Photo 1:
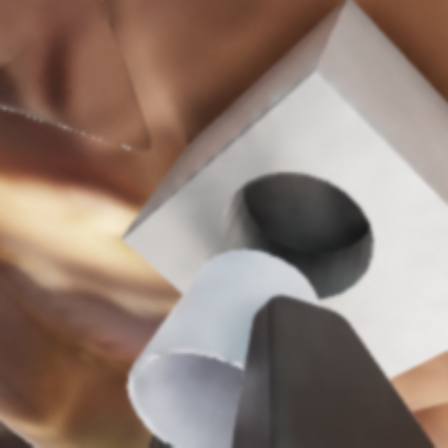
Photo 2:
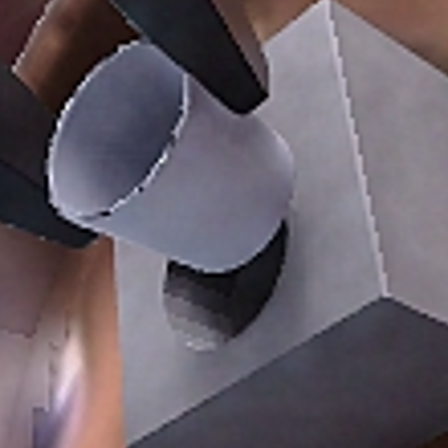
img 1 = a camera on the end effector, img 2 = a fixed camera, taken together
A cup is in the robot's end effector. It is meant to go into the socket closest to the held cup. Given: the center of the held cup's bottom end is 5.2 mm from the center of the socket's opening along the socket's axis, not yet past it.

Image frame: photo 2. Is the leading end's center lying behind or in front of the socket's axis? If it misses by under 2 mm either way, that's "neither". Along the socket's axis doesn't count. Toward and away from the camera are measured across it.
In front
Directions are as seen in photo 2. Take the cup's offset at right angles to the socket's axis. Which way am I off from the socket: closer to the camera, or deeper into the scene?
Closer to the camera.
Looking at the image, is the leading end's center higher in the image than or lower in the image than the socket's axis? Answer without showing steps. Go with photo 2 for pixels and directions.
Higher
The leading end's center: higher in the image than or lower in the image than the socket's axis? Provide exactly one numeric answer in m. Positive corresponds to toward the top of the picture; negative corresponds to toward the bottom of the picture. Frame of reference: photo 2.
0.0072
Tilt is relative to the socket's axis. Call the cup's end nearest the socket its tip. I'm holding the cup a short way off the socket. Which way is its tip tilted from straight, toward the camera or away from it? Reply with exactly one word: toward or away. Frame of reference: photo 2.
away
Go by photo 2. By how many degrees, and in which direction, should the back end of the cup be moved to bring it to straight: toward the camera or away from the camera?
3°, away from the camera
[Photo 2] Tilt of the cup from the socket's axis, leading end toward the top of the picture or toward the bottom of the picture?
Down
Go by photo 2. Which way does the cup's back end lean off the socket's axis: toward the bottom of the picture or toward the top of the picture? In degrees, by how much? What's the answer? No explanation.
4° up
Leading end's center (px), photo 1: [257, 298]
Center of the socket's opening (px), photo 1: [295, 239]
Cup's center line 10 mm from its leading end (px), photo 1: [236, 352]
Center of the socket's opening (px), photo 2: [222, 261]
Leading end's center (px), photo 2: [236, 201]
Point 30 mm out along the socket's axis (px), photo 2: [17, 172]
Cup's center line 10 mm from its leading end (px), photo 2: [176, 165]
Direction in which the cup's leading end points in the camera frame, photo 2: [0.65, 0.40, 0.65]
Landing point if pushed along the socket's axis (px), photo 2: [268, 216]
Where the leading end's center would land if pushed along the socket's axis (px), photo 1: [266, 275]
